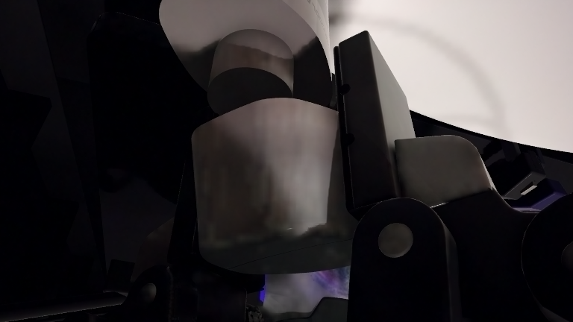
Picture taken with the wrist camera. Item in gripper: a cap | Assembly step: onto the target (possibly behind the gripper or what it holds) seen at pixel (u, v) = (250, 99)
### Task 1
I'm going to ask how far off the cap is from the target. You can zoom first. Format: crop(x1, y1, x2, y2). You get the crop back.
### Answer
crop(180, 0, 480, 300)
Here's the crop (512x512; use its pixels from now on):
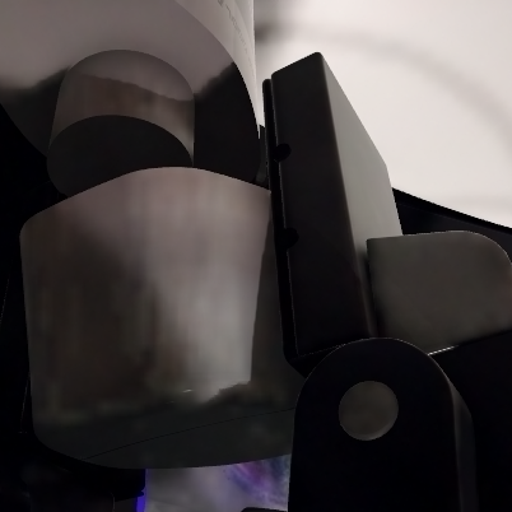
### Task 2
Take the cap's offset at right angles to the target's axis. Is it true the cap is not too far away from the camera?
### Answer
No
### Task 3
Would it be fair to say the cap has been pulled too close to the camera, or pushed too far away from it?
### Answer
pushed
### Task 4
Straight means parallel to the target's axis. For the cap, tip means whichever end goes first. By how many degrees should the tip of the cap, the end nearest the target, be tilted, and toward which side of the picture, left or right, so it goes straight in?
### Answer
10° to the right
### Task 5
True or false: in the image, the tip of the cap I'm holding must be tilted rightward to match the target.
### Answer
True
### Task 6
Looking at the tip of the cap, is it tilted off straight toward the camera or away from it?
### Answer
Toward
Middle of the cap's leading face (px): (196, 260)
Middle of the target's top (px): (120, 170)
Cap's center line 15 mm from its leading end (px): (216, 384)
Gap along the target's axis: 1.08 cm
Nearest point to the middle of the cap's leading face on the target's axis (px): (113, 240)
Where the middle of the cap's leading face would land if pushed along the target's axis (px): (197, 191)
